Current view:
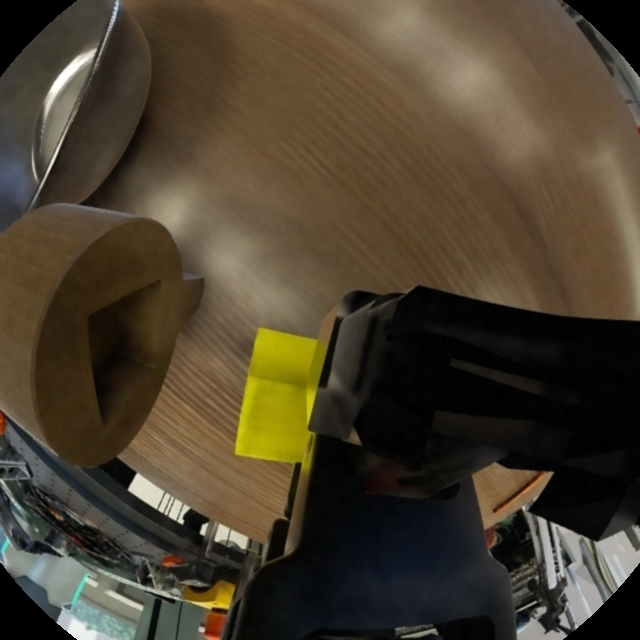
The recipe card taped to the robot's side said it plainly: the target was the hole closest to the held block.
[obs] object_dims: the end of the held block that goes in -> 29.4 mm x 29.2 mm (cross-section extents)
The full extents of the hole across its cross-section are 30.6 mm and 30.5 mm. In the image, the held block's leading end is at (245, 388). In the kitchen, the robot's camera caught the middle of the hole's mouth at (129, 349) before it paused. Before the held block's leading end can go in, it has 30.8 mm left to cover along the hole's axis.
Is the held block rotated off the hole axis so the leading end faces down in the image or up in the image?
Down
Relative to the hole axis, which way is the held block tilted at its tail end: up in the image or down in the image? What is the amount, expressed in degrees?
Up, 4.5°
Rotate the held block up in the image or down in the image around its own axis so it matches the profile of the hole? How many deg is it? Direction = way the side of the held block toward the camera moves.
Up, 0.2°
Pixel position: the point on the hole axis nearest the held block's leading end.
(238, 388)
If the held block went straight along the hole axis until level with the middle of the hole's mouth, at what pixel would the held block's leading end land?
(155, 358)
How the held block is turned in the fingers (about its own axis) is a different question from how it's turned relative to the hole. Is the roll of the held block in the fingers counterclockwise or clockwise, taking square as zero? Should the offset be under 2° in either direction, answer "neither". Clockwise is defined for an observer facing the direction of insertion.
neither
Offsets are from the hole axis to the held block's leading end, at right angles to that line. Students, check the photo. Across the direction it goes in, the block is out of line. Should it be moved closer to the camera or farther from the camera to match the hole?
Closer
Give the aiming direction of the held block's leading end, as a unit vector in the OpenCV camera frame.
[-0.95, -0.23, -0.21]
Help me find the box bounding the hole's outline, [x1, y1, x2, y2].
[86, 278, 161, 427]
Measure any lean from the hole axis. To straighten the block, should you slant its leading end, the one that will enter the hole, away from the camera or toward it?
away
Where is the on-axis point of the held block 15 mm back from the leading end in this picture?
(293, 398)
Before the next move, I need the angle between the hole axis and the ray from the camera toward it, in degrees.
60.0°
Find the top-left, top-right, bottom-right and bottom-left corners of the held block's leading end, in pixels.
(258, 325), (233, 455), (243, 395), (247, 377)
